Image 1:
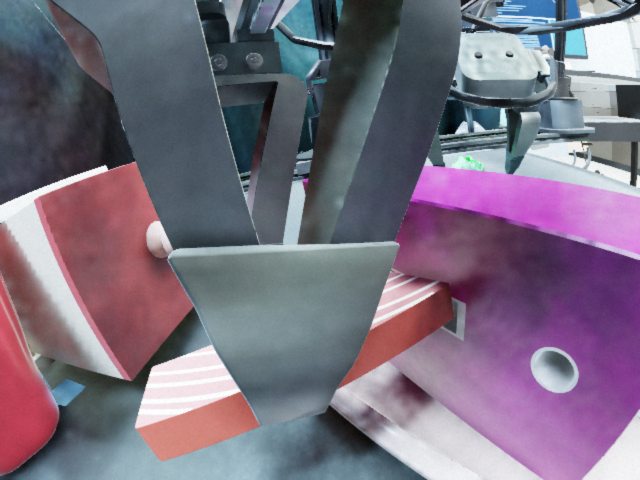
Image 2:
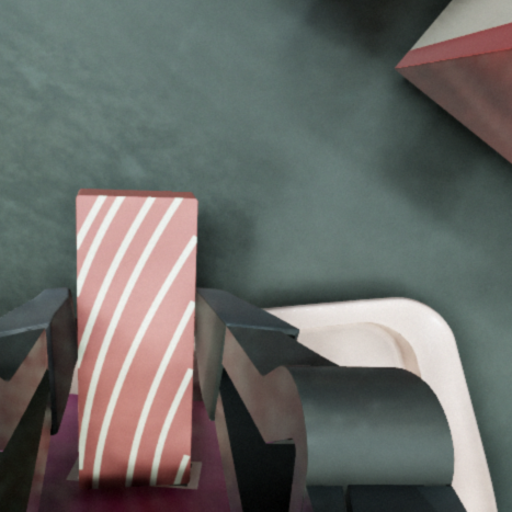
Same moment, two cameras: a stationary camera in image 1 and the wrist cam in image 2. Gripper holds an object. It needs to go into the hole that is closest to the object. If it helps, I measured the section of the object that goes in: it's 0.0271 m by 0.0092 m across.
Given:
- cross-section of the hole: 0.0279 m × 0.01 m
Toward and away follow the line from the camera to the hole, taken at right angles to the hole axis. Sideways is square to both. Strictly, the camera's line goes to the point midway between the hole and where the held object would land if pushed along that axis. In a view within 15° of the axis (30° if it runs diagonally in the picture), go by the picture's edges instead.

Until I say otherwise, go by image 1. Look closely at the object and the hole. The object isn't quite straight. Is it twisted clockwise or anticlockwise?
anticlockwise

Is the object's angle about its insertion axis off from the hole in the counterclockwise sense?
Yes.

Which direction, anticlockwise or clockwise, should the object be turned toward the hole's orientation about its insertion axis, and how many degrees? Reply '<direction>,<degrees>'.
clockwise,13

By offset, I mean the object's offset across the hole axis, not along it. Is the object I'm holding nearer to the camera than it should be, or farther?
It's nearer than it should be.

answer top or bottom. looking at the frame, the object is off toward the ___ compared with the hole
top

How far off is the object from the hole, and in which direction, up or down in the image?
2.0 mm up

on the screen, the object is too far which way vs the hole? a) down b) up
b
